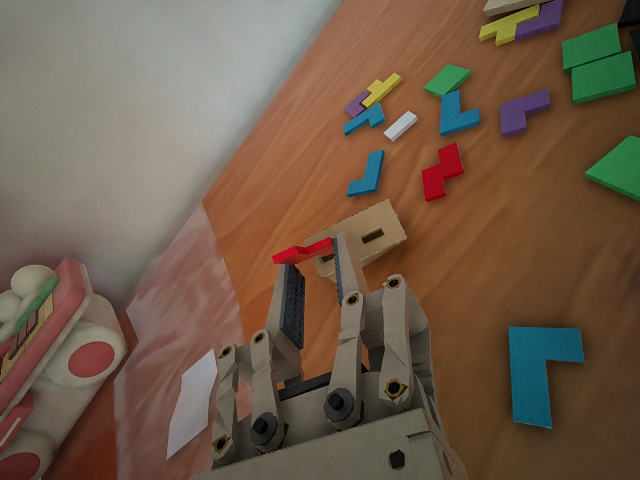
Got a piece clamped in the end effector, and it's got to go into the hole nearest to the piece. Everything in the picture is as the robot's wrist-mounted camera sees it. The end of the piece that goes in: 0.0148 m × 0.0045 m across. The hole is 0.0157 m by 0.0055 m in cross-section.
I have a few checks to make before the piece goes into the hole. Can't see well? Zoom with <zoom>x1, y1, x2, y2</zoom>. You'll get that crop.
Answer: <zoom>280, 210, 380, 310</zoom>
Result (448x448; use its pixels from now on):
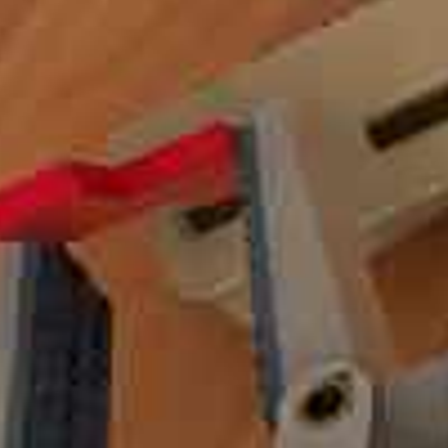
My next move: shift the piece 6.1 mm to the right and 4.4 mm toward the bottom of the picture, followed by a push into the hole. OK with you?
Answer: Not yet. That move goes the wrong way. Swing the piece's back end 8° to the right, pivoting on its leading end. Turn it 3° anticlockwise, as seen from its back end. Shift the piece 6.1 mm to the left and 4.4 mm toward the bottom of the picture. Then slide it straight in.
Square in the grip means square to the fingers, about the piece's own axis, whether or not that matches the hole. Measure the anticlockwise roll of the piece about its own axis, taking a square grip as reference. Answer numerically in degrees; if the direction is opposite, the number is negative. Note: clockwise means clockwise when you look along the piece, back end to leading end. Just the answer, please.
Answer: -1
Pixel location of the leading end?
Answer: (241, 173)
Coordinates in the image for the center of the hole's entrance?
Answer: (221, 206)
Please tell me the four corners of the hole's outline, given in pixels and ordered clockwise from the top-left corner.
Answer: (170, 211), (259, 169), (273, 201), (184, 242)
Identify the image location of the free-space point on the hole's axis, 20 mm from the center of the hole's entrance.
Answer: (198, 204)
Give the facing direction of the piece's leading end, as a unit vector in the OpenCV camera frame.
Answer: [0.33, 0.08, 0.94]
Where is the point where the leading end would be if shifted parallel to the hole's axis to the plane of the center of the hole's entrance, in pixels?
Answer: (260, 178)
